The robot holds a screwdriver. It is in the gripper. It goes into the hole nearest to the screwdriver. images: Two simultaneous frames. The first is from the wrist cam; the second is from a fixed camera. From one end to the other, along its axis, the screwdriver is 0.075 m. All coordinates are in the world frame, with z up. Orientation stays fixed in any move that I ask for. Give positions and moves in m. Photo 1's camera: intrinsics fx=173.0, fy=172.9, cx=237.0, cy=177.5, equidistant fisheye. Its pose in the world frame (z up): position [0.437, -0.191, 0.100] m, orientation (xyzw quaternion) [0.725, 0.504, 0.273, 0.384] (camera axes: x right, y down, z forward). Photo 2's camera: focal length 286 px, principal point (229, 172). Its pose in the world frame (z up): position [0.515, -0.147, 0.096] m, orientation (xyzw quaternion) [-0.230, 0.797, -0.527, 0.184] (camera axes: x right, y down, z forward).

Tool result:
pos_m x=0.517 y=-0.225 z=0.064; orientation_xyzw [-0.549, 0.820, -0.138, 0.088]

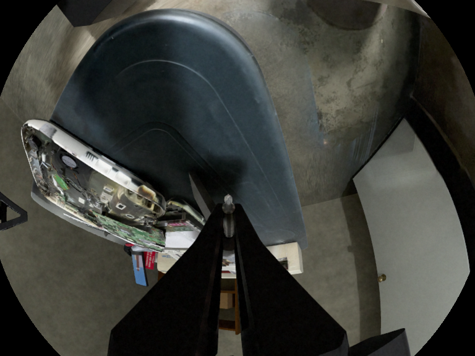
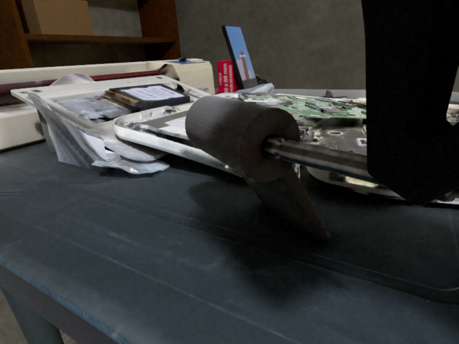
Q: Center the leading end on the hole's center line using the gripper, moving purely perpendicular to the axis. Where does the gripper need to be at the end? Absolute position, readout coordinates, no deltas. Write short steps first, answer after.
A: Now at x=0.517 y=-0.225 z=0.064
Move by x=0.000 y=-0.001 z=0.000
x: 0.517 + 0.000 = 0.517
y: -0.225 - 0.001 = -0.226
z: 0.064 + 0.000 = 0.064
=> x=0.517 y=-0.226 z=0.064
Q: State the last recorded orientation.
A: [-0.549, 0.820, -0.138, 0.088]
